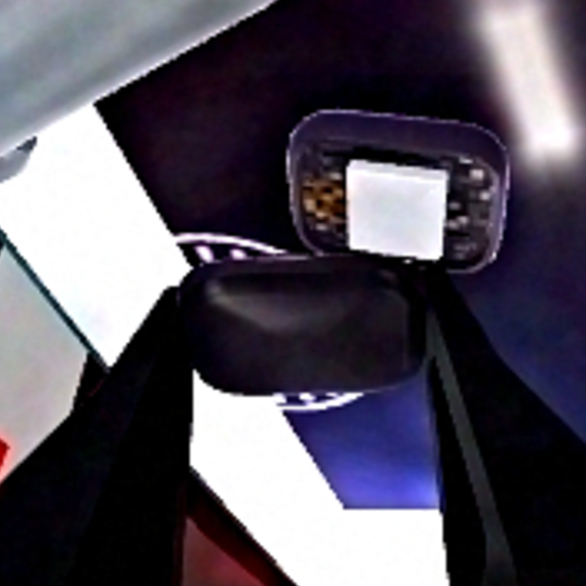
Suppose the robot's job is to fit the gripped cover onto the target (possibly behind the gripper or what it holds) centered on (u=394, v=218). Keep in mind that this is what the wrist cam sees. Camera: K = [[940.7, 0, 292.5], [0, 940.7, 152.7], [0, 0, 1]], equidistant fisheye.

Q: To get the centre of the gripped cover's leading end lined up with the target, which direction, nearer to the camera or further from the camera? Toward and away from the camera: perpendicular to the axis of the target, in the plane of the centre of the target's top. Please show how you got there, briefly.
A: Leading end at (305, 323), target at (394, 218)
Gap along the axis ≈ 35.4 mm
Pushed straight on, it lands at (346, 185)
Its miss has a component of 19.4 px nearer to the camera
Scale that way ≈ 3.46 px/mm
Offset = 19.4 / 3.46 = 5.6 mm
Final answer: further
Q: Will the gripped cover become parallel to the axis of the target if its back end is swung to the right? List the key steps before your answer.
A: Leading end at (305, 323)
10 mm back along its center line: (304, 369)
If it were straight, that would be at (291, 369)
The difference has a component of 13.1 px to the right
At about 5.97 px/mm, that's 13.1 / 5.97 = 2.2 mm
Its back end leans asin(2.2 / 10) = 13° that way, so its leading end points to the left
Final answer: no
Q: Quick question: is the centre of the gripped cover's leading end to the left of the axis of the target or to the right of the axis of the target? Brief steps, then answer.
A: Leading end at (305, 323), target at (394, 218)
Gap along the axis ≈ 35.4 mm
Pushed straight on, it lands at (346, 185)
Its miss has a component of 55.1 px to the left
Scale that way ≈ 4.97 px/mm
Offset = 55.1 / 4.97 = 11.1 mm
Final answer: left
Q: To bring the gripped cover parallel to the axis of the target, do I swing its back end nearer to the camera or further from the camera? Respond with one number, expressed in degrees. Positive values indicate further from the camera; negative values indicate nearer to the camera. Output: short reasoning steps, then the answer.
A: Leading end at (305, 323)
10 mm back along its center line: (304, 369)
If it were straight, that would be at (291, 369)
The difference has a component of 2.1 px nearer to the camera
At about 3.24 px/mm, that's 2.1 / 3.24 = 0.6 mm
Its back end leans asin(0.6 / 10) = 3° that way, so its leading end points further from the camera
Final answer: 3
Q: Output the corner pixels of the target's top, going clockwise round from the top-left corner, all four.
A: (344, 168), (447, 180), (440, 263), (346, 251)
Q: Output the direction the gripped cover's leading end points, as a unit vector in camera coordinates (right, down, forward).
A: [0.01, -0.65, 0.76]
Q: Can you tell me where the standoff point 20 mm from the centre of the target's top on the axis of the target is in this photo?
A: (377, 292)
